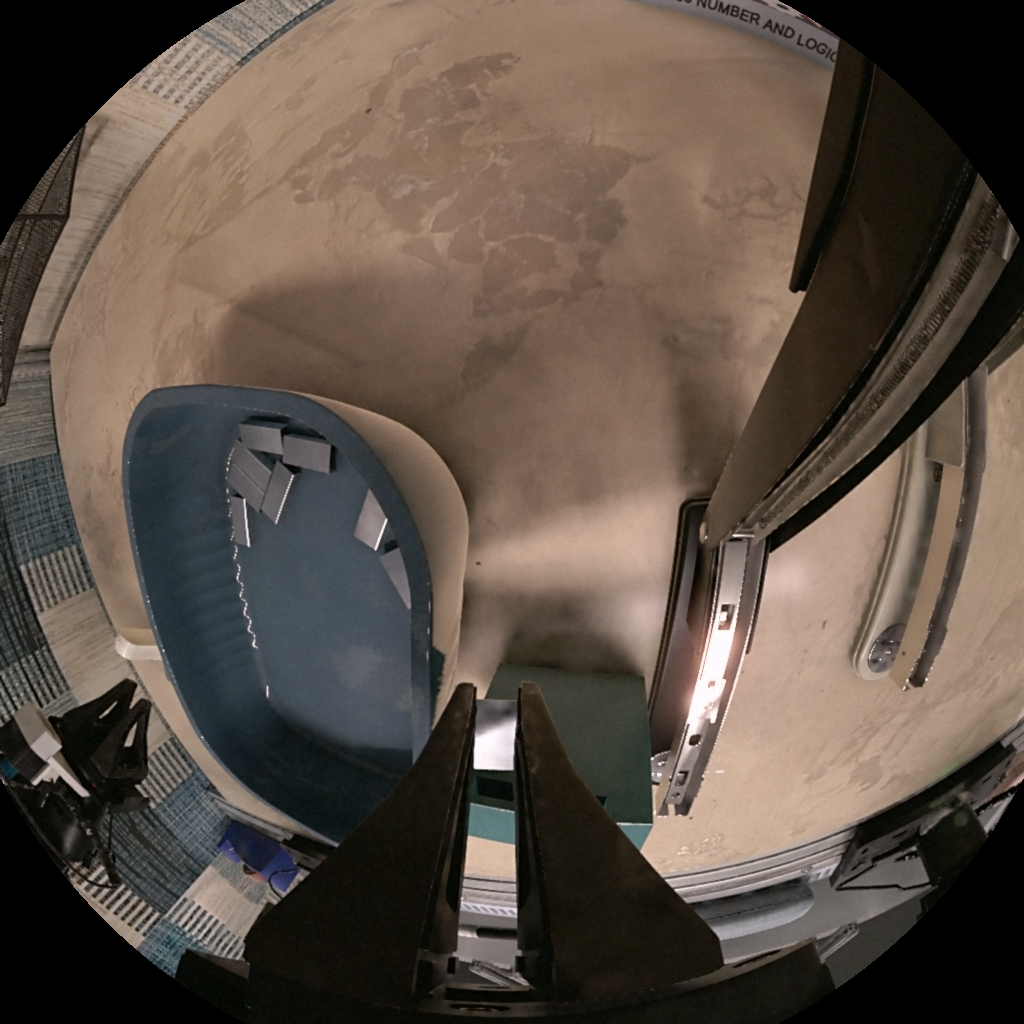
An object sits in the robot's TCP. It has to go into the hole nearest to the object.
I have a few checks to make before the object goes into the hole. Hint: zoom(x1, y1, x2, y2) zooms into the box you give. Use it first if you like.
zoom(440, 680, 600, 840)
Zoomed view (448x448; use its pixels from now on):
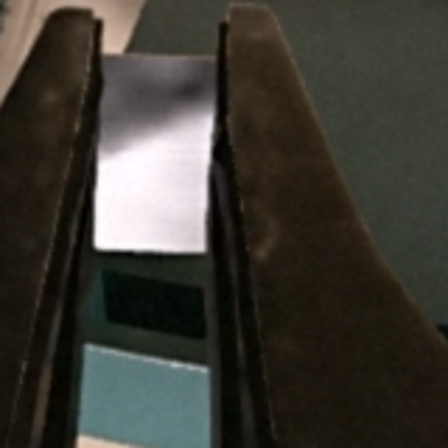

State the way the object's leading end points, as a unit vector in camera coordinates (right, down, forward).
[-0.05, 0.98, 0.18]

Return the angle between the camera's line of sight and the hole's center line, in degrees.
34.6

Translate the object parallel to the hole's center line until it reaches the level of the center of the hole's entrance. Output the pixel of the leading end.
(158, 303)

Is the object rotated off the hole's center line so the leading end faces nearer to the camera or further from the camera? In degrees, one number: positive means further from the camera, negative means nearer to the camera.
-4.9

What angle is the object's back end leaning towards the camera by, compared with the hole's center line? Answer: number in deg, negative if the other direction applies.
-4.9

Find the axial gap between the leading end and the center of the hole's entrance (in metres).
0.0144

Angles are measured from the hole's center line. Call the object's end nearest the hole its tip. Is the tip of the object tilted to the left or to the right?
The tip is tilted to the left.

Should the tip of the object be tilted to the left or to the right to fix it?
The tip should be tilted to the right.

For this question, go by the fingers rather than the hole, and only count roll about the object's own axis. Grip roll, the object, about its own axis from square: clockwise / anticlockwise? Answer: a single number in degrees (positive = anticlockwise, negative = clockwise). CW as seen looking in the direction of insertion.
0.7

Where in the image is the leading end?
(154, 230)

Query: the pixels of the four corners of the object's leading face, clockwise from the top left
(94, 207), (215, 212), (217, 251), (91, 247)

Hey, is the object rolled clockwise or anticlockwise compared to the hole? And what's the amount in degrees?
13.7° anticlockwise

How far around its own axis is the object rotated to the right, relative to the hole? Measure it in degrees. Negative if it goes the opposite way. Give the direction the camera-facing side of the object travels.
13.7

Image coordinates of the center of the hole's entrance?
(152, 304)

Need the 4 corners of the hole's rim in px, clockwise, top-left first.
(100, 268), (221, 290), (207, 341), (81, 316)

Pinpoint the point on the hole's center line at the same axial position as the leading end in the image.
(148, 230)
